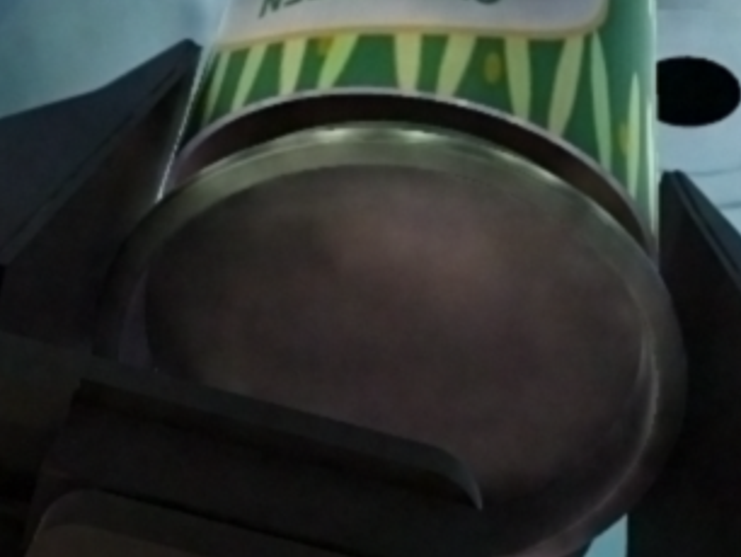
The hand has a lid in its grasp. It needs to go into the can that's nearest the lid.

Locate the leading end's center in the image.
(391, 324)
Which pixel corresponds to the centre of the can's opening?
(404, 253)
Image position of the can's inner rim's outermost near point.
(430, 98)
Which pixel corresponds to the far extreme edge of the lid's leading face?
(365, 497)
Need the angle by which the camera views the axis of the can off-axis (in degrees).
57
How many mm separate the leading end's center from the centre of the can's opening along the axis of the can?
10.3 mm
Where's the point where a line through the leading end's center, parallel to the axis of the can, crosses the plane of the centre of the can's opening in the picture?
(404, 248)
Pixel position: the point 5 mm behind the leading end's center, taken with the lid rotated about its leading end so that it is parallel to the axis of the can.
(385, 364)
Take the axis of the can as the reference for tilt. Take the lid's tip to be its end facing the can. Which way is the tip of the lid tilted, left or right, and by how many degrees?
Left, 2 degrees
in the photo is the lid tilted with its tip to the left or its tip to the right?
left
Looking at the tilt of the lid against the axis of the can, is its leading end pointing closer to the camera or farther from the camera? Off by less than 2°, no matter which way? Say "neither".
farther
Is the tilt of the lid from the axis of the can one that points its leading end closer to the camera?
no
